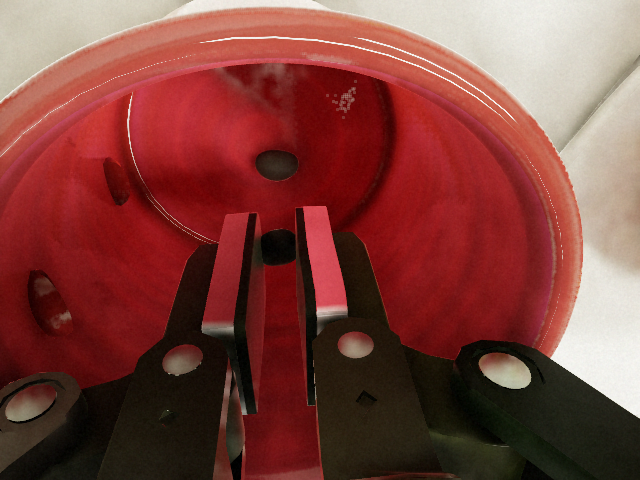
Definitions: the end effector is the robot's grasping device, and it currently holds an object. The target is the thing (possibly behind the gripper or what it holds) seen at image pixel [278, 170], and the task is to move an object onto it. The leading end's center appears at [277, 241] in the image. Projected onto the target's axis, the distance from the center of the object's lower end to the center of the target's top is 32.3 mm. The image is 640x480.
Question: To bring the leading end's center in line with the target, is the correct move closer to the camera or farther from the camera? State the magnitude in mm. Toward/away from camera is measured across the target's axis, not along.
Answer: closer, 2.1 mm
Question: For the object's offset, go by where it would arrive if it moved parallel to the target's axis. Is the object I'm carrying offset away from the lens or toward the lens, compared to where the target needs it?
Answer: It's offset away from the lens.
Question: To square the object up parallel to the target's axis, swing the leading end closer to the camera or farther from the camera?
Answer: farther
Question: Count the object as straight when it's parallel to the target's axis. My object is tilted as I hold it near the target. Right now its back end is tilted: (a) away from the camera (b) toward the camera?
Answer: a
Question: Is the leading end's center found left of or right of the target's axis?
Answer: left
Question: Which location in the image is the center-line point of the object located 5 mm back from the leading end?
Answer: [279, 257]
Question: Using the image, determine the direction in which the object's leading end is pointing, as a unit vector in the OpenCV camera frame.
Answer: [-0.14, -0.67, 0.73]
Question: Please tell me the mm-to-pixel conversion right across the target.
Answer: 3.6
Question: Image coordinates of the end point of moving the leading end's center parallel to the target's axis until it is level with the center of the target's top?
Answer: [270, 178]
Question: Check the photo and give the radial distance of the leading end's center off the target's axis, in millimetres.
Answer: 3.3 mm
